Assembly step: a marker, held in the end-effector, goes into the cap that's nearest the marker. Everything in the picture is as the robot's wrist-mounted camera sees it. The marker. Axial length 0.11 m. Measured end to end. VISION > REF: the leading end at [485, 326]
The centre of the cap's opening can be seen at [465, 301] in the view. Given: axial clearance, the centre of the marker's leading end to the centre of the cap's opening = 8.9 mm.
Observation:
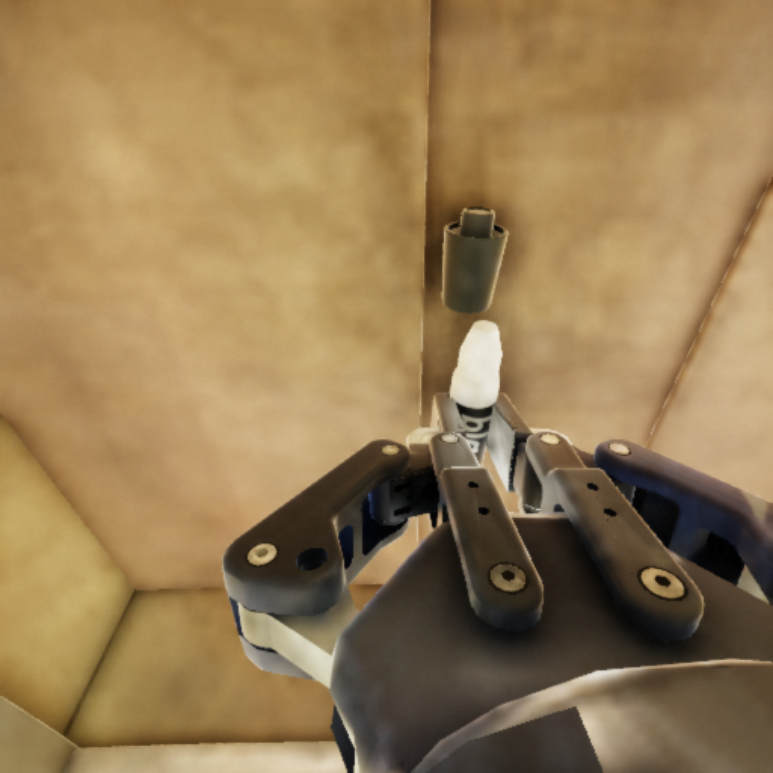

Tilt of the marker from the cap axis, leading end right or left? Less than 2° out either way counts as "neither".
neither
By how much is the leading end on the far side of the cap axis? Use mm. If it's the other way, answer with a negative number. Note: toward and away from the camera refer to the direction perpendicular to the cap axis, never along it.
2.2
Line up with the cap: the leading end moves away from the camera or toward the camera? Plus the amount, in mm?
toward, 2.2 mm
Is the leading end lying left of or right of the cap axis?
right
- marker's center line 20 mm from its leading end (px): [476, 375]
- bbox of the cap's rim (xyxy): [442, 292, 489, 312]
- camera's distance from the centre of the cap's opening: 14.0 cm
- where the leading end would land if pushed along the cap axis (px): [489, 301]
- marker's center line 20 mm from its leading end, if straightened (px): [476, 375]
